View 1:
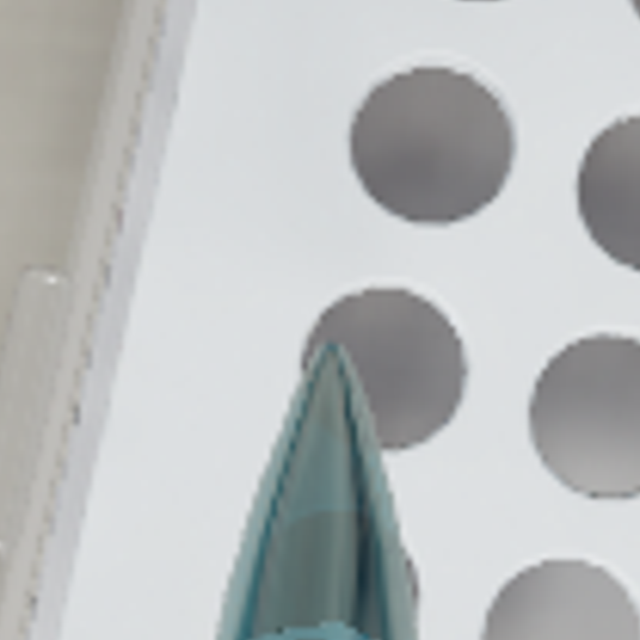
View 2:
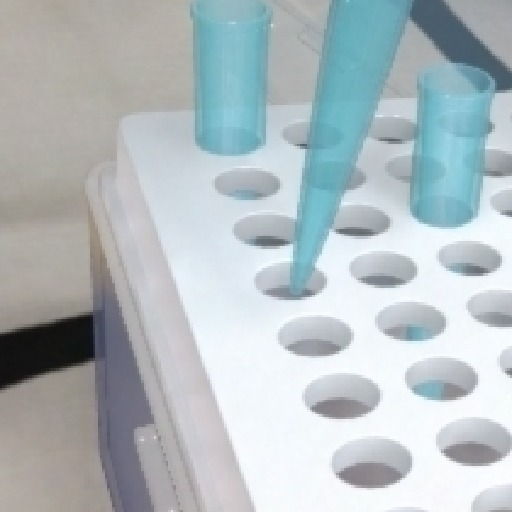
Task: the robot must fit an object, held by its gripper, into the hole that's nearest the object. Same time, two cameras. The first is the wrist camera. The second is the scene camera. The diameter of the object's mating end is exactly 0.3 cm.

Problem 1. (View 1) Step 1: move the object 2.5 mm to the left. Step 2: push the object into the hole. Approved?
No. That move goes the wrong way. Tilt the object's top 16 degrees toward the top of the picture, pivoting on its bottom. Move the object 2.5 mm to the right. Then slide it straight in.
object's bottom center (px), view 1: [331, 358]
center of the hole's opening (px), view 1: [385, 365]
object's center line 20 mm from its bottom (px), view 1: [325, 478]
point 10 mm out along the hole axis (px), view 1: [389, 357]
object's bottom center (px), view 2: [296, 289]
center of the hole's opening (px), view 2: [315, 334]
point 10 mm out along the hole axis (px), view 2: [321, 259]
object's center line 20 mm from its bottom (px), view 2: [330, 160]
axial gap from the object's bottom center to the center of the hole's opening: 6.8 mm
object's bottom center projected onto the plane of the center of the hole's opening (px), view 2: [293, 339]
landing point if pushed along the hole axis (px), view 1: [330, 363]
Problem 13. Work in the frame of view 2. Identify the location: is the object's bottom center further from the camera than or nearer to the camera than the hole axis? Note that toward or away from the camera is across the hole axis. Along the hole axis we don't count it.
nearer
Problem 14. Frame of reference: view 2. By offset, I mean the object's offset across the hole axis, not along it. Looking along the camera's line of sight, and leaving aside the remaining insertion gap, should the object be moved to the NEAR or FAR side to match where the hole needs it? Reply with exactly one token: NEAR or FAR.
FAR
